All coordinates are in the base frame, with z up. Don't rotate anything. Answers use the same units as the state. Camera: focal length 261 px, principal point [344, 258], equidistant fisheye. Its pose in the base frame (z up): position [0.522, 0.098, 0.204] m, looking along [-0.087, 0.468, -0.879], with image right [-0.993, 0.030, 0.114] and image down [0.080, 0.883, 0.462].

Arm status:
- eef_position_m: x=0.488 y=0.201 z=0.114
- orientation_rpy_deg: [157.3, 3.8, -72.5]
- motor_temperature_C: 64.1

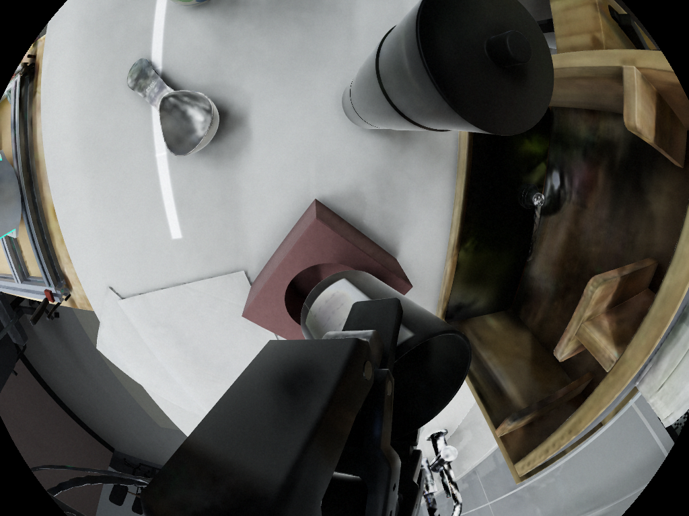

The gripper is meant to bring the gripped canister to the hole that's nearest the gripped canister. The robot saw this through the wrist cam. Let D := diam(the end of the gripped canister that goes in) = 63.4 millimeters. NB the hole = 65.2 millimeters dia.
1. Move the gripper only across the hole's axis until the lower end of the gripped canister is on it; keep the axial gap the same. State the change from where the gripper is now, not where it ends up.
x=0.010 y=0.005 z=0.000

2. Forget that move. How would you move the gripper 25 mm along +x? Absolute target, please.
x=0.513 y=0.201 z=0.114
